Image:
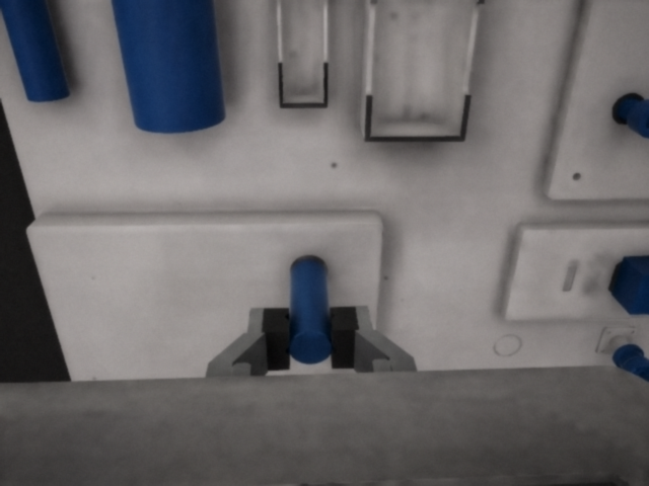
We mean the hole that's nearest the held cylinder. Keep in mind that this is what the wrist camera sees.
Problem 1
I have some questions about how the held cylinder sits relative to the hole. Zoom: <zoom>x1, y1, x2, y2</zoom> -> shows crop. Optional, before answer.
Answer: <zoom>230, 230, 380, 380</zoom>
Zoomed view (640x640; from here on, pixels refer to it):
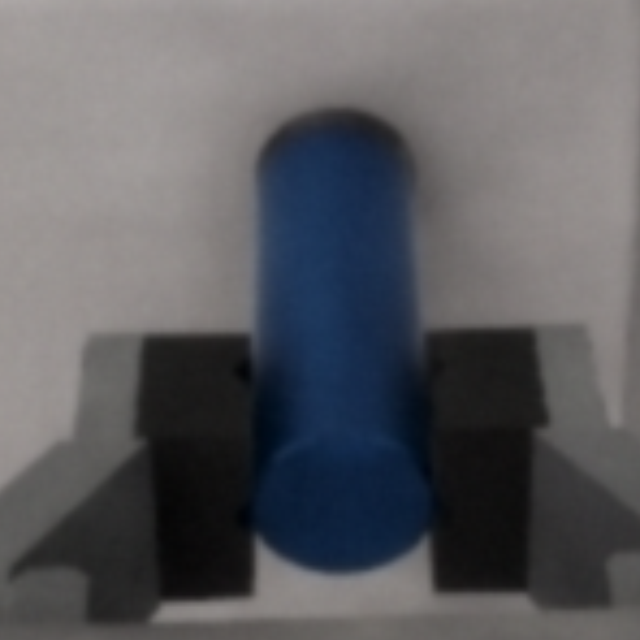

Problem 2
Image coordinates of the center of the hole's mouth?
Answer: (336, 178)

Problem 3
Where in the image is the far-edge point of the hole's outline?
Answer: (337, 245)

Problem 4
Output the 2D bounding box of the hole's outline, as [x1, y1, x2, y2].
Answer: [255, 109, 415, 244]

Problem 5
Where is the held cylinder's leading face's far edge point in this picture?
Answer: (335, 250)

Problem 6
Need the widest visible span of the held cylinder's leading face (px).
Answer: 154 px

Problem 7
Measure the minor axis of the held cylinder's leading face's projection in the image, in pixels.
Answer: 128 px

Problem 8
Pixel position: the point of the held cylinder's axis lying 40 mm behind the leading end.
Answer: (342, 437)

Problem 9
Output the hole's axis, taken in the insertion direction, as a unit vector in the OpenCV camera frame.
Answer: [-0.04, -0.49, 0.87]

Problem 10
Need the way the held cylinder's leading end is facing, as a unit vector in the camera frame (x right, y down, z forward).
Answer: [-0.05, -0.50, 0.86]

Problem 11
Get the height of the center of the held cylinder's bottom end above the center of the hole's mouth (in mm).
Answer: 2.0 mm

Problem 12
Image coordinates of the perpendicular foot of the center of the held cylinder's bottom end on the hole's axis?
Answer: (336, 188)

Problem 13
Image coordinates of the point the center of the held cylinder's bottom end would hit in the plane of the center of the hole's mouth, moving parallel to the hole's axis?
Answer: (333, 177)

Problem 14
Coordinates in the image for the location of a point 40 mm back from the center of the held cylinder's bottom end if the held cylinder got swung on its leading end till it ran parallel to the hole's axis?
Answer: (339, 430)

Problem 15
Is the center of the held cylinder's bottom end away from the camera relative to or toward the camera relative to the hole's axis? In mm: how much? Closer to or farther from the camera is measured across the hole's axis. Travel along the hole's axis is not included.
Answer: toward, 0.1 mm

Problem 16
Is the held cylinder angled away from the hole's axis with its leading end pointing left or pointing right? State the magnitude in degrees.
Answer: 0 degrees

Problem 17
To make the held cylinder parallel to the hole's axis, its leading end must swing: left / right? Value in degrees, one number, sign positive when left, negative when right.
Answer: 0

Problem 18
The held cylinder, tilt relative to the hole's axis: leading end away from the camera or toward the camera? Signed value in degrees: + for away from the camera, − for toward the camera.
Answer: -1

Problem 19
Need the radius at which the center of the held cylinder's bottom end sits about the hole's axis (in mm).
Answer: 0.3 mm
